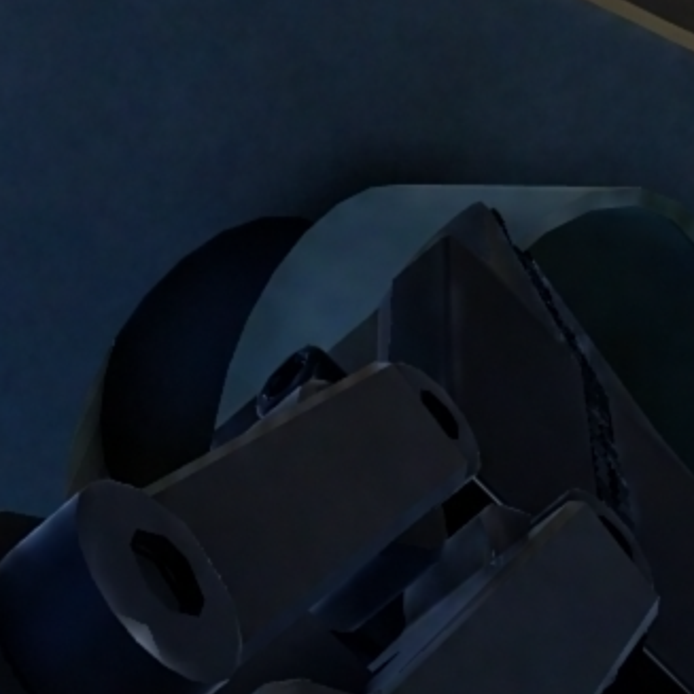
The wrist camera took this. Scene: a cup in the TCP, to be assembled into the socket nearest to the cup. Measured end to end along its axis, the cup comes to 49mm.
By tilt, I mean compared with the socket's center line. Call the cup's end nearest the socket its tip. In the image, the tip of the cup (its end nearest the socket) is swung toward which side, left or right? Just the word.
left
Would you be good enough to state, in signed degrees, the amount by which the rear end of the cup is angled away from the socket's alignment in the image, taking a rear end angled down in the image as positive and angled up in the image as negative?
-4.4°
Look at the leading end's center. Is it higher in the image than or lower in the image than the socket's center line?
higher
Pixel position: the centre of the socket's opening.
(220,421)
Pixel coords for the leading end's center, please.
(339,376)
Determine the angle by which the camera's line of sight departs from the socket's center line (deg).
15.5
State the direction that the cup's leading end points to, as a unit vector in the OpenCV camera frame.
[-0.35, 0.09, 0.93]
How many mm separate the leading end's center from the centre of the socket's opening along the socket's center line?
11.3 mm
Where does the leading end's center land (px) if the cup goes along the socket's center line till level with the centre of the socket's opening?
(341,346)
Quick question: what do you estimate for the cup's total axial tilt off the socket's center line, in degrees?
20.5
